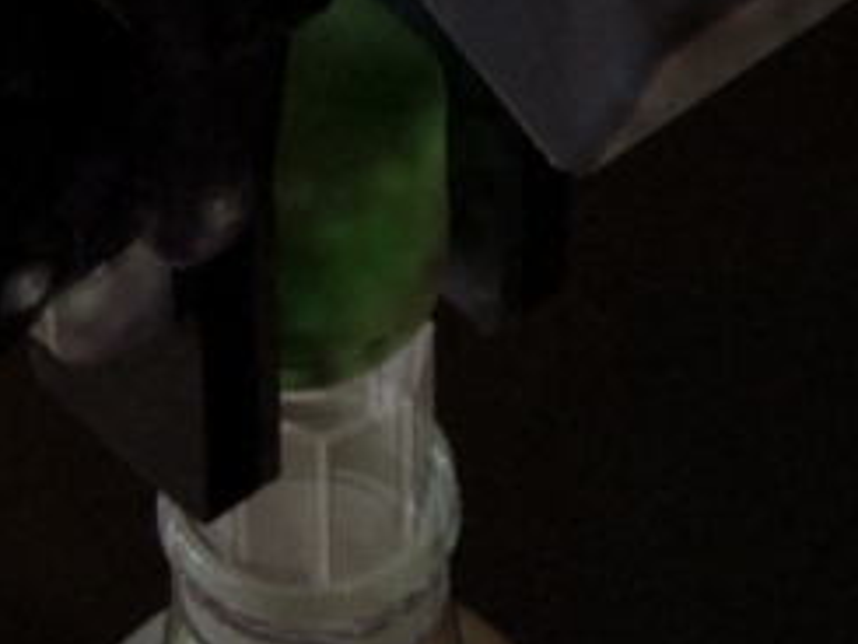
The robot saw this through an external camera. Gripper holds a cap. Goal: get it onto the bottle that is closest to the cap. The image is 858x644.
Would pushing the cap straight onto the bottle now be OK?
Yes. It's lined up and straight, so push it straight on.
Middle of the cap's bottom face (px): (284, 267)
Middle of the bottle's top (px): (304, 344)
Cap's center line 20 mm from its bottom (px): (282, 108)
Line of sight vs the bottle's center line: 37.9 degrees
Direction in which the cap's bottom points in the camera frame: [0.00, 0.61, 0.79]
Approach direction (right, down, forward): [0.01, 0.62, 0.78]
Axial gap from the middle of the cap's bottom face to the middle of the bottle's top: 8 mm
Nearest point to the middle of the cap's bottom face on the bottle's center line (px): (303, 279)
